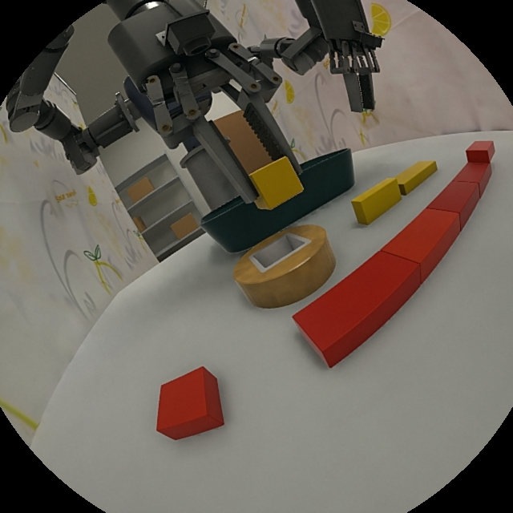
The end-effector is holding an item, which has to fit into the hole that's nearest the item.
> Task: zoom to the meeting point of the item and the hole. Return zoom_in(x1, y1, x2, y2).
zoom_in(240, 120, 400, 280)
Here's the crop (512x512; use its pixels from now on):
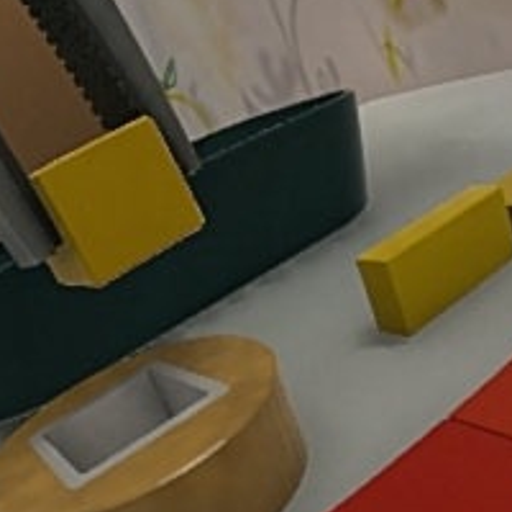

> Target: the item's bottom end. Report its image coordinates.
(129, 256)

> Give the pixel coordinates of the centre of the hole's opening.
(119, 415)

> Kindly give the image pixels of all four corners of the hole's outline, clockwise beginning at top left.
(41, 435), (149, 368), (211, 393), (81, 476)

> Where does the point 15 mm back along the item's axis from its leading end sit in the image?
(98, 198)

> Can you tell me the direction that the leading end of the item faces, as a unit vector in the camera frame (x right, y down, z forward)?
[0.48, 0.81, 0.34]

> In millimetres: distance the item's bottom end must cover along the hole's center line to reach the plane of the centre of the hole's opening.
28.3 mm

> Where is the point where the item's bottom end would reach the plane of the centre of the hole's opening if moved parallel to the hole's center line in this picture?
(180, 362)

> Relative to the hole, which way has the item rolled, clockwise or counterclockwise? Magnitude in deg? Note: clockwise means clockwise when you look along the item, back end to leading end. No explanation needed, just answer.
0 degrees

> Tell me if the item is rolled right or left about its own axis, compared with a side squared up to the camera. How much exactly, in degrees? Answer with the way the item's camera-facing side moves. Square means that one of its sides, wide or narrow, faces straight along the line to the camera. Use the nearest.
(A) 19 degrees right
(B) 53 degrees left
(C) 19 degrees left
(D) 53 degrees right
A

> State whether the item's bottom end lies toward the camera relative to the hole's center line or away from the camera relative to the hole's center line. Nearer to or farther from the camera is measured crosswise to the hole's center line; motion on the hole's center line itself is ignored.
away

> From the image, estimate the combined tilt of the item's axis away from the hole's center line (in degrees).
1
